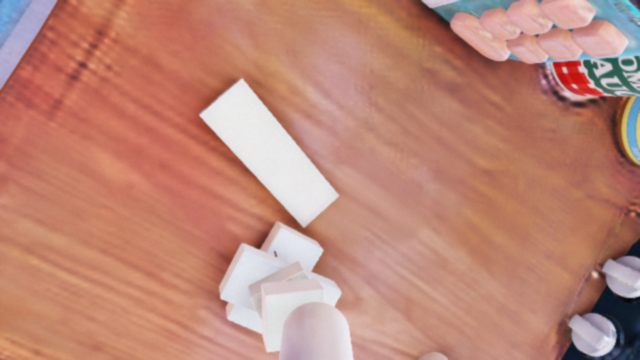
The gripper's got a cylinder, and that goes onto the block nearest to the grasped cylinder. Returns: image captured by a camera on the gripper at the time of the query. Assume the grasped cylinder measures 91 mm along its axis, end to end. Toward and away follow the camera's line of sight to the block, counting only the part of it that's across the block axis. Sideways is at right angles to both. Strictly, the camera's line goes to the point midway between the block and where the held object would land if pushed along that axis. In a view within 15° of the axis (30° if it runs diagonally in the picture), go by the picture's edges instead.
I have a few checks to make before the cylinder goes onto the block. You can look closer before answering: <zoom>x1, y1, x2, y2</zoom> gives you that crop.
<zoom>220, 210, 370, 360</zoom>
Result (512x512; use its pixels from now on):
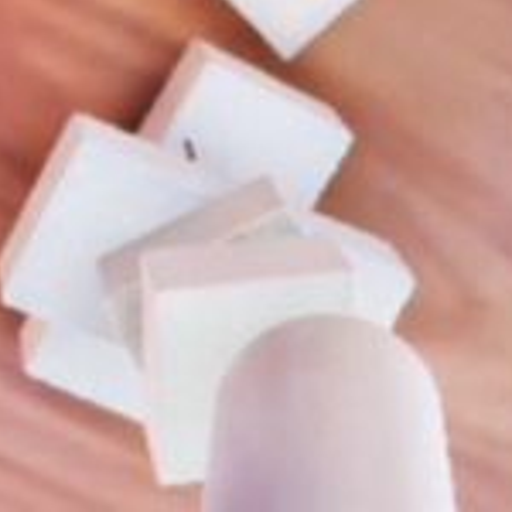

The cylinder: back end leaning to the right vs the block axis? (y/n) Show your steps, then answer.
Leading end at (327, 415)
10 mm back along its center line: (326, 457)
If it were straight, that would be at (346, 455)
The difference has a component of 19.3 px to the left
At about 7.98 px/mm, that's 19.3 / 7.98 = 2.4 mm
Its back end leans asin(2.4 / 10) = 14° that way, so its leading end points to the right
Final answer: no

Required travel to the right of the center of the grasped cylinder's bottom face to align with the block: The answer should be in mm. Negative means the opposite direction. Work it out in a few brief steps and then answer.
Leading end at (327, 415), block at (258, 378)
Gap along the axis ≈ 15.3 mm
Pushed straight on, it lands at (301, 361)
Its miss has a component of 46.0 px to the right
Scale that way ≈ 7.14 px/mm
Offset = 46.0 / 7.14 = 6.4 mm
Final answer: -6.4

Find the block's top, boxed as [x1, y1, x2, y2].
[153, 269, 359, 488]

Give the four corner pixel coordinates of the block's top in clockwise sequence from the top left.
(153, 291), (359, 269), (357, 460), (157, 488)

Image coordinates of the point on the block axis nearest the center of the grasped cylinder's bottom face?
(282, 434)
